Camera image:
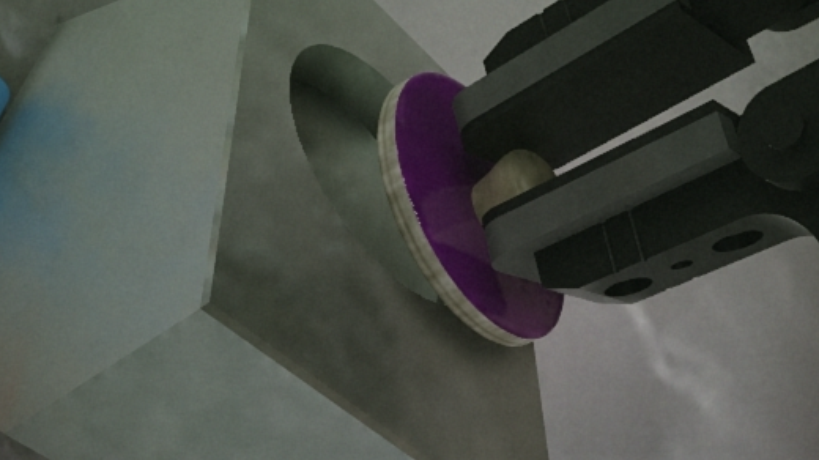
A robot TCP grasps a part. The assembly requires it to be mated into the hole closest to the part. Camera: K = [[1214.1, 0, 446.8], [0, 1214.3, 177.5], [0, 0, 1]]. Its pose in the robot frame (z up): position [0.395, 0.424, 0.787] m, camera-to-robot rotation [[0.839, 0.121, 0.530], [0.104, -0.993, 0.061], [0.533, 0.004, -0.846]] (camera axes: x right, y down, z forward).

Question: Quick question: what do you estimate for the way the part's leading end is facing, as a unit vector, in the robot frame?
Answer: [-0.39, -0.46, -0.80]
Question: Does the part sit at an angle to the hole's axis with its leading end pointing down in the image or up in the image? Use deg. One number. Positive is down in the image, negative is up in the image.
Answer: -4.8
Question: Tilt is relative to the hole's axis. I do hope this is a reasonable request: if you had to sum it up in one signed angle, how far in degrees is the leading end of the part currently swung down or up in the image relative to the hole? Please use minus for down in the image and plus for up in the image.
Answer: +4.8°
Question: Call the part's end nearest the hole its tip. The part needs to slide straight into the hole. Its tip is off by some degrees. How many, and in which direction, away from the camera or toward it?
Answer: 4.3 degrees, away from the camera.
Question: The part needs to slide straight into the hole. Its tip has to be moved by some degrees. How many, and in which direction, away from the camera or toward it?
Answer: 4.3 degrees, toward the camera.
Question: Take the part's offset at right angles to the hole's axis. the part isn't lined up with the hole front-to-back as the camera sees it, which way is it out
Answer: back, away from the camera
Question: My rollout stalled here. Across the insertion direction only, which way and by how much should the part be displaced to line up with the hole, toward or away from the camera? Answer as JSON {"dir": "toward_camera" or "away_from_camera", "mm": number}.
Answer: {"dir": "toward_camera", "mm": 4.0}
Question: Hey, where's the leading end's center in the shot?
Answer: (467, 210)
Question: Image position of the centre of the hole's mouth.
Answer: (392, 171)
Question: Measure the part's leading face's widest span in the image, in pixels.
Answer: 289
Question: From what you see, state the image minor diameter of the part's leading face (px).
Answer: 128
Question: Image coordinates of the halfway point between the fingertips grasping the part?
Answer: (547, 177)
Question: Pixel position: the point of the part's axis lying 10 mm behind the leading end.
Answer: (523, 183)
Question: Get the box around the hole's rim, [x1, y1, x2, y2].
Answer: [289, 45, 482, 305]
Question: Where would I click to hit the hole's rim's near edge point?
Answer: (331, 204)
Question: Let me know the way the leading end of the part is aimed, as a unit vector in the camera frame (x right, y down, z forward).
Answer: [-0.80, 0.40, 0.45]
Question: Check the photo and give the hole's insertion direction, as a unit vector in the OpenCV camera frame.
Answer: [-0.78, 0.49, 0.38]
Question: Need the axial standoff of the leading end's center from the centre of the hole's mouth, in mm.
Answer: 5.1
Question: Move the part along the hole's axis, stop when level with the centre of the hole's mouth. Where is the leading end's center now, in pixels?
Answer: (440, 227)
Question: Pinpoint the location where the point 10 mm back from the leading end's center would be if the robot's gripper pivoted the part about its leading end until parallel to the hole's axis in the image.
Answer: (522, 177)
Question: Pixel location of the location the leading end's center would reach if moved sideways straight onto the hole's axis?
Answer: (419, 154)
